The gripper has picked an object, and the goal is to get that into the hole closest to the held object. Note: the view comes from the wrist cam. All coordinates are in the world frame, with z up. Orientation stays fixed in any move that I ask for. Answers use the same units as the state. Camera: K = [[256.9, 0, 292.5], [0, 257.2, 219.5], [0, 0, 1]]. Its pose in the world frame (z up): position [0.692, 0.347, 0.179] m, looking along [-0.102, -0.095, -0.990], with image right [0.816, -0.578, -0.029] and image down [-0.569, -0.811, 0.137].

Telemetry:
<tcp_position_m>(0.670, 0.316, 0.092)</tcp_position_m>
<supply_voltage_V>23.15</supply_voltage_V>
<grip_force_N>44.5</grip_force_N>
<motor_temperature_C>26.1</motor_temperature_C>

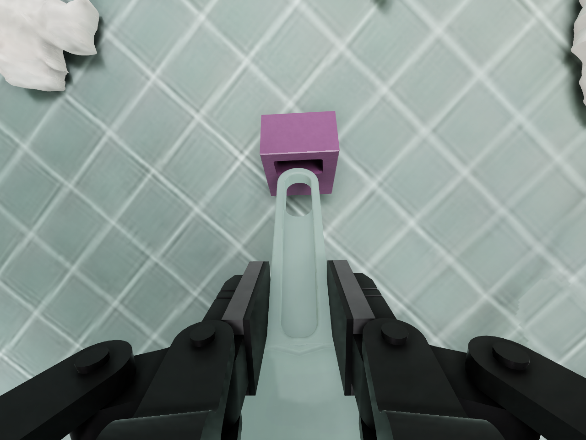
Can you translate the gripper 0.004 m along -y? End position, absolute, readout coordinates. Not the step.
(0.670, 0.312, 0.092)
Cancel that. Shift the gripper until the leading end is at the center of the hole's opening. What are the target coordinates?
(0.671, 0.318, 0.094)
